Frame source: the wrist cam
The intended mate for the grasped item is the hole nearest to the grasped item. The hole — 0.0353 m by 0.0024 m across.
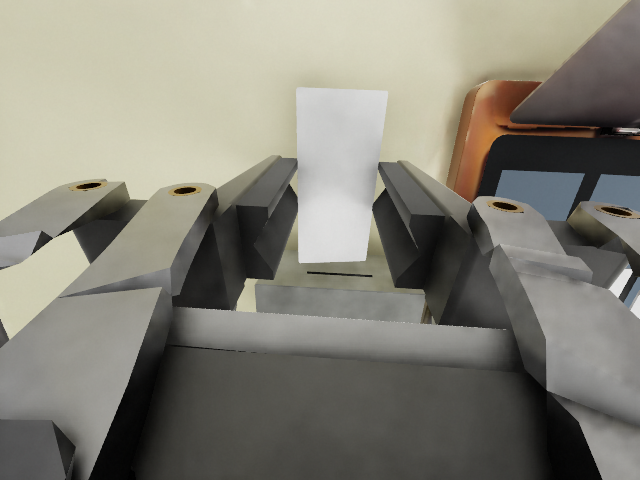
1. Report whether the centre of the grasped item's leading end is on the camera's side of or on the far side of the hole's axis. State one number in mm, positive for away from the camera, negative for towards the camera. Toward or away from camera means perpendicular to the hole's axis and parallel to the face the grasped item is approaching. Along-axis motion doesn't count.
-6

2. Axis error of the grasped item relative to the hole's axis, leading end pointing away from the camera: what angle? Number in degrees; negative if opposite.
+7

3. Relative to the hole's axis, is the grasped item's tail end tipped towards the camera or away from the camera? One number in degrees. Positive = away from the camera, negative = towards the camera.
-7

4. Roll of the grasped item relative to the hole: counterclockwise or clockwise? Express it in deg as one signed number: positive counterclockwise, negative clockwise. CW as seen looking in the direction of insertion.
+10

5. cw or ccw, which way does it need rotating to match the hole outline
cw

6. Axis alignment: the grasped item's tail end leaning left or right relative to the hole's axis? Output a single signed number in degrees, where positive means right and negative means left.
0

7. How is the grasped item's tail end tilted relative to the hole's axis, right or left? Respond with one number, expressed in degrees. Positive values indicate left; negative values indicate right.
0

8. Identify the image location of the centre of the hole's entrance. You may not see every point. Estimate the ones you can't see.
(339, 274)

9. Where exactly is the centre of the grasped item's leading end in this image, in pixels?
(332, 261)

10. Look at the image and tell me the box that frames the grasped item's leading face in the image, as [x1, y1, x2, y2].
[298, 259, 365, 263]

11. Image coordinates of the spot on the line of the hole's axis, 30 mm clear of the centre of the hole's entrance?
(343, 220)

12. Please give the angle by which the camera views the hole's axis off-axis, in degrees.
61

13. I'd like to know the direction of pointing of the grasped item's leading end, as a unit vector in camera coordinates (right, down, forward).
[-0.03, 0.88, 0.46]

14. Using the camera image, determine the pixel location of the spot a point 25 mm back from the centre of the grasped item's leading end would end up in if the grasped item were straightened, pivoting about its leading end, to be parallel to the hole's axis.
(335, 213)
